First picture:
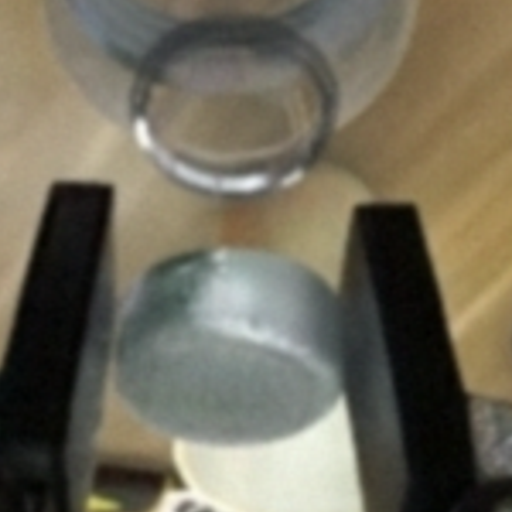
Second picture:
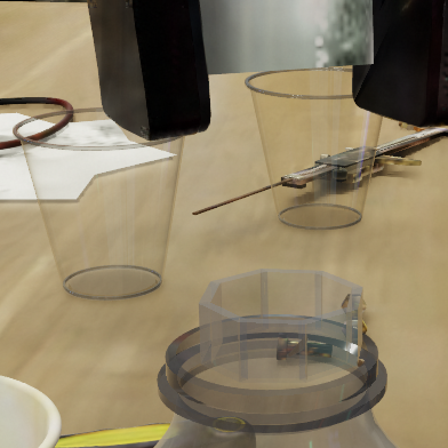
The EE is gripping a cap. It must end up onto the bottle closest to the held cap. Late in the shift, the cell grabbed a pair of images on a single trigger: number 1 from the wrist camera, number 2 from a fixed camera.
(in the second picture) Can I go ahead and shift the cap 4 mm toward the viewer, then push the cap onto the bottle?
No. Swing the cap's rear end 4° to the right and 11° toward the viewer, pivoting on its leading end. Then make that move, and push it straight on.
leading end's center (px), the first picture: x=230, y=316
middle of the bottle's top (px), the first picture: x=230, y=146
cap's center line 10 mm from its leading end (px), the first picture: x=230, y=391
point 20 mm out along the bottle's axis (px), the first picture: x=233, y=245
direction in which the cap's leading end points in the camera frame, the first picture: [-0.04, -0.83, 0.56]
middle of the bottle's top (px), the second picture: x=282, y=294
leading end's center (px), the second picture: x=267, y=70
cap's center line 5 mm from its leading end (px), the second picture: x=264, y=29
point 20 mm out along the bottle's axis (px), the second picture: x=279, y=140
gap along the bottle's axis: 28 mm
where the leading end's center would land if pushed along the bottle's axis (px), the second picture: x=271, y=284
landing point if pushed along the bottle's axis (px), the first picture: x=227, y=171
